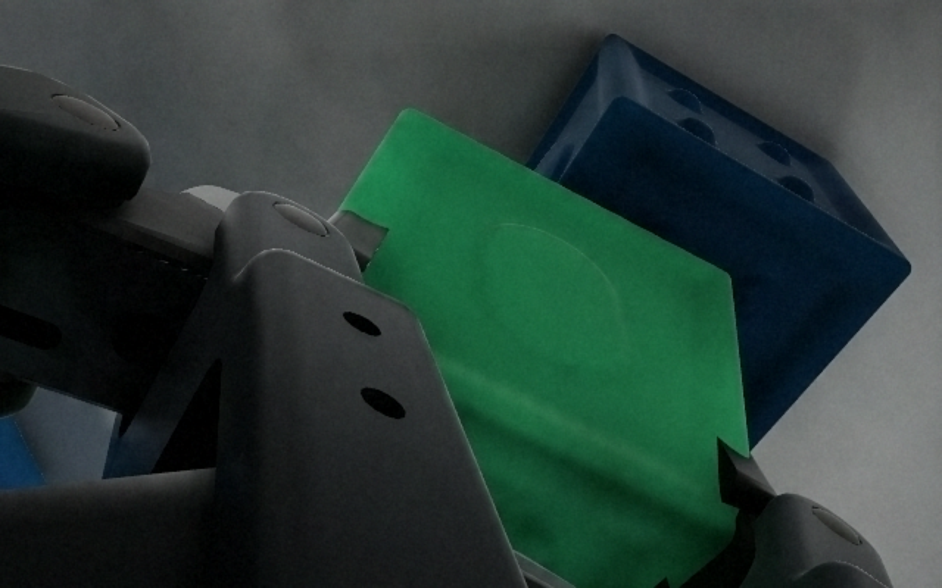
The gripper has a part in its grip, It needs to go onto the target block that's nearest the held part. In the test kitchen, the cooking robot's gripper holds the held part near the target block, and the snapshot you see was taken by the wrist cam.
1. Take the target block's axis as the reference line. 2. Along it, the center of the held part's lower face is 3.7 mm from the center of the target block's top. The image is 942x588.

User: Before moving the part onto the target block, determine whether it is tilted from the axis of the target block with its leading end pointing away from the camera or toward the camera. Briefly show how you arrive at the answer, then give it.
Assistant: Leading end at x=493, y=316
20 mm back along its center line: x=472, y=395
If it were straight, that would be at x=481, y=381
The difference has a component of 14.8 px away from the camera
At about 5.96 px/mm, that's 14.8 / 5.96 = 2.5 mm
Its rear end leans asin(2.5 / 20) = 7° that way, so its leading end points toward the camera
Answer: Toward

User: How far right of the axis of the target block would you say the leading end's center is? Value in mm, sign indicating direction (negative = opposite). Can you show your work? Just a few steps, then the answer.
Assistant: Leading end at x=493, y=316, target block at x=666, y=319
Gap along the axis ≈ 3.7 mm
Pushed straight on, it lands at x=495, y=306
Its miss has a component of 170.9 px left
Scale that way ≈ 6.12 px/mm
Offset = 170.9 / 6.12 = 27.9 mm
Answer: -27.9

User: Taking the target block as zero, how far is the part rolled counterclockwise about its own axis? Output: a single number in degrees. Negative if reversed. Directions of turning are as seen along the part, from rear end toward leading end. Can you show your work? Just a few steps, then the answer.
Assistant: Across its leading end, its midline runs from x=342, y=241 to x=639, y=389
Matched to the target block, that would run from x=344, y=236 to x=636, y=393
So it's rolled about 2° counterclockwise
Answer: +2

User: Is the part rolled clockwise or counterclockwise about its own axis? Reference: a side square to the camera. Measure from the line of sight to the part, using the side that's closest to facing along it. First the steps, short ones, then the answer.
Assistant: Across its leading end, its midline runs from x=342, y=241 to x=639, y=389
Square to the camera, that would run from x=332, y=272 to x=656, y=361
So it's rolled about 14° clockwise
Answer: Clockwise

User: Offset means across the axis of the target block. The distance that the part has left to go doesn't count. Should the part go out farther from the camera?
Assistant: Yes

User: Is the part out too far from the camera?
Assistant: No
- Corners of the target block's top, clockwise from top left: x=615, y=90, x=919, y=270, x=708, y=504, x=441, y=362
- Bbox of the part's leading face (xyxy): [289, 100, 735, 485]
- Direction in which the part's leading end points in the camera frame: [0.18, -0.54, 0.82]
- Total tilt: 8°
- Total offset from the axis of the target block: 28.0 mm
